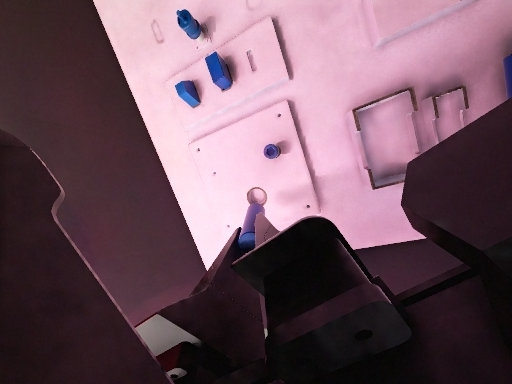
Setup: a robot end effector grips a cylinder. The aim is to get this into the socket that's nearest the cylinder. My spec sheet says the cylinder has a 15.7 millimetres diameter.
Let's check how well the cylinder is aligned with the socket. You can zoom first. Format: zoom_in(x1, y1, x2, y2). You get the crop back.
zoom_in(200, 150, 300, 250)
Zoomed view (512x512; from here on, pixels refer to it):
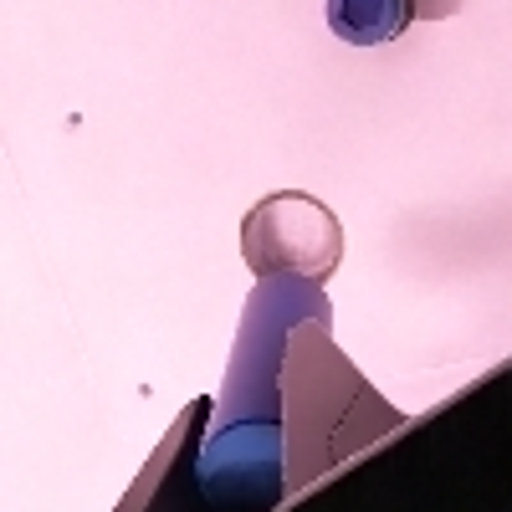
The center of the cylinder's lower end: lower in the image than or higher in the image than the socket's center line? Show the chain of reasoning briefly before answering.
Leading end at (287, 314), socket at (291, 242)
Gap along the axis ≈ 31.7 mm
Pushed straight in, it lands at (328, 262)
Its miss has a component of 16.9 px toward the bottom of the picture
Scale that way ≈ 4.75 px/mm
Offset = 16.9 / 4.75 = 3.6 mm
=> Lower
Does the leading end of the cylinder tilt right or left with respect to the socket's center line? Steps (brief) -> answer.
Leading end at (287, 314)
30 mm back along its center line: (274, 400)
If it were straight, that would be at (231, 386)
The difference has a component of 42.2 px right
At about 7.05 px/mm, that's 42.2 / 7.05 = 6.0 mm
Its rear end leans asin(6.0 / 30) = 12° that way, so its leading end points left
=> Left
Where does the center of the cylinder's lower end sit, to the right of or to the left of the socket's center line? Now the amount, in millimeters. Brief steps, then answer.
Leading end at (287, 314), socket at (291, 242)
Gap along the axis ≈ 31.7 mm
Pushed straight in, it lands at (328, 262)
Its miss has a component of 36.4 px right
Scale that way ≈ 4.81 px/mm
Offset = 36.4 / 4.81 = 7.6 mm
=> Right, 7.6 mm
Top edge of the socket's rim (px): (292, 197)
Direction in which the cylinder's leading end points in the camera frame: [0.06, -0.28, 0.96]
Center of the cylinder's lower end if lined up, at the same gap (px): (244, 290)
